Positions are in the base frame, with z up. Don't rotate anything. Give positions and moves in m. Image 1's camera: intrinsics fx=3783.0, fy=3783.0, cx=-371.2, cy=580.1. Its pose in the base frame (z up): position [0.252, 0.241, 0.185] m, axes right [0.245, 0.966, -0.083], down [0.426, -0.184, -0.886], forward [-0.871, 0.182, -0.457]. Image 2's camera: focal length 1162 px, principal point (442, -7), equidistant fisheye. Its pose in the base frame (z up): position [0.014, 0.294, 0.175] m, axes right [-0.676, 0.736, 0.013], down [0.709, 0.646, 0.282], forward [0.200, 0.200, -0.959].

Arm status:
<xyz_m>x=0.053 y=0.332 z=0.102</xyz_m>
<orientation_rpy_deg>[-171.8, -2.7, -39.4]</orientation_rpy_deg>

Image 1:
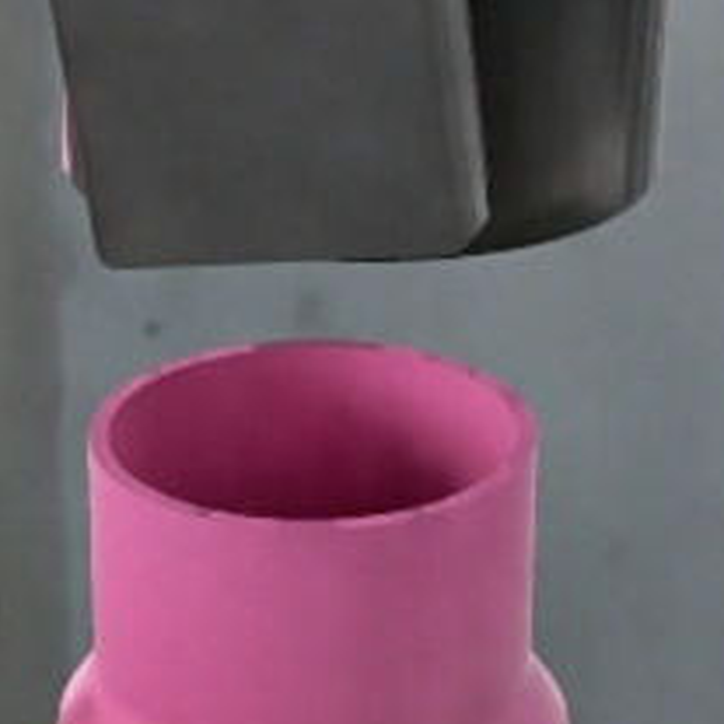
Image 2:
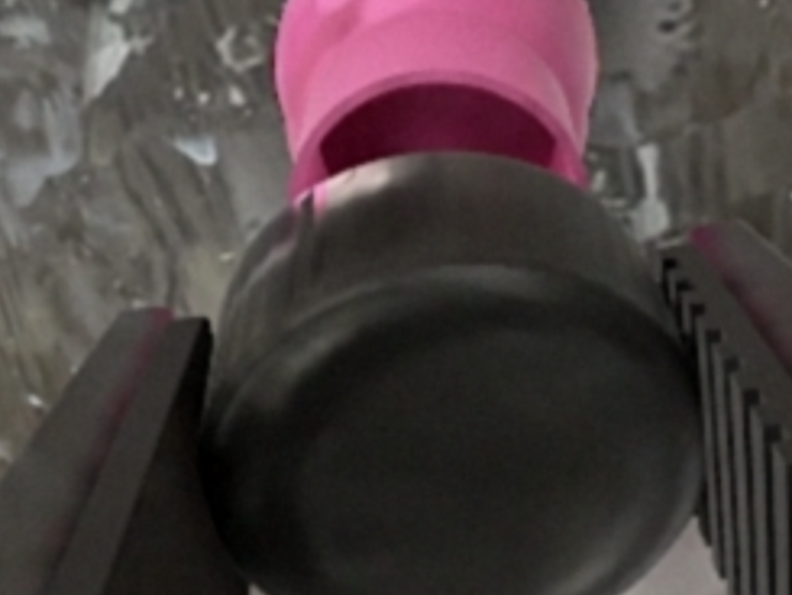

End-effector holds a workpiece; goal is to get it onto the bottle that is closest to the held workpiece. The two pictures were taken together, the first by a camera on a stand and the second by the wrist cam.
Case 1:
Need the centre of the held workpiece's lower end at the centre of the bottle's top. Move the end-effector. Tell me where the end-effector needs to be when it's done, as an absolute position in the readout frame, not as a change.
x=0.051 y=0.330 z=0.083

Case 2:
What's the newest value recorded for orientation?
[-171.8, -2.7, -39.4]
